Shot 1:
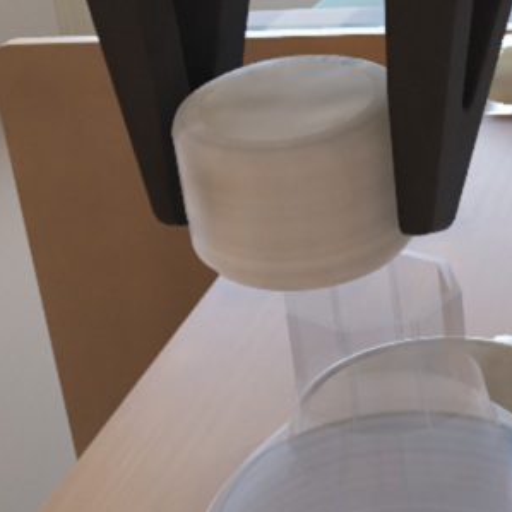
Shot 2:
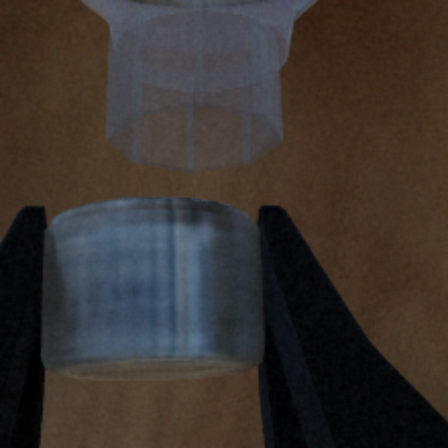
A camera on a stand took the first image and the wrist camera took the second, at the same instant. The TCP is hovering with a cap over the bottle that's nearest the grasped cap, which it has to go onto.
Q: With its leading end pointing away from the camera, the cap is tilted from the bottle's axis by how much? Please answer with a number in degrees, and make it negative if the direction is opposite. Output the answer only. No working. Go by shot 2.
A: -7.1
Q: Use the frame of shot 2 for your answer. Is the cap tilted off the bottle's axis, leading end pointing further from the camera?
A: no
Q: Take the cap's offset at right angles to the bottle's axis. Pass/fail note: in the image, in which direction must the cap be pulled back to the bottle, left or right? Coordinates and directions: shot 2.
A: Right
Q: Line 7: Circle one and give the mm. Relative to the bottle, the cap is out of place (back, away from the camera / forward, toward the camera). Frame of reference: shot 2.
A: Back, away from the camera, 4.4 mm
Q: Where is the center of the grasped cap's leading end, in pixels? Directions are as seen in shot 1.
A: (307, 233)
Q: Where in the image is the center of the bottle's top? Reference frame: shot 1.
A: (368, 286)
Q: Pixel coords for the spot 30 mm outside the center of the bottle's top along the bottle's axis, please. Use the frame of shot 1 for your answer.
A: (341, 69)
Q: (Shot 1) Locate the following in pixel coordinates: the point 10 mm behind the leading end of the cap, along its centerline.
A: (296, 165)
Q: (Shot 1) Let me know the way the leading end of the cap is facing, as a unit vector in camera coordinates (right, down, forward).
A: [0.19, 0.88, 0.43]
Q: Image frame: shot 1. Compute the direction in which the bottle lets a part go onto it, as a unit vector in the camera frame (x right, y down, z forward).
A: [0.17, 0.93, 0.32]
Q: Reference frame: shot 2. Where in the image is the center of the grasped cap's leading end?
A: (151, 219)
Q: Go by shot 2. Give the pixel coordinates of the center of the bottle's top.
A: (194, 139)
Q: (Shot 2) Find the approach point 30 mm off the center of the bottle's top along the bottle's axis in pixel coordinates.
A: (196, 367)
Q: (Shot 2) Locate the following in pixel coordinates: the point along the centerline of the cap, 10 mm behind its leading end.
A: (152, 295)
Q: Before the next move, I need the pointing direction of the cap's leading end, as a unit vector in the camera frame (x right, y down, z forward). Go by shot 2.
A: [-0.02, -0.90, 0.44]
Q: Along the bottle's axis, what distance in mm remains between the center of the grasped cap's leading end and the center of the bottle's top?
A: 9.6 mm
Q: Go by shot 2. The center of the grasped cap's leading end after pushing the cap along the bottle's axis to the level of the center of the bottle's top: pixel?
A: (152, 152)
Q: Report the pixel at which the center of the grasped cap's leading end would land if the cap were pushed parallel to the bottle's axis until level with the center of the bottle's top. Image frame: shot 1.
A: (316, 300)
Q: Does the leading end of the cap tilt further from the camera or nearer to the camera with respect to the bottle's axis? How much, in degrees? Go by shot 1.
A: 7.2 degrees further
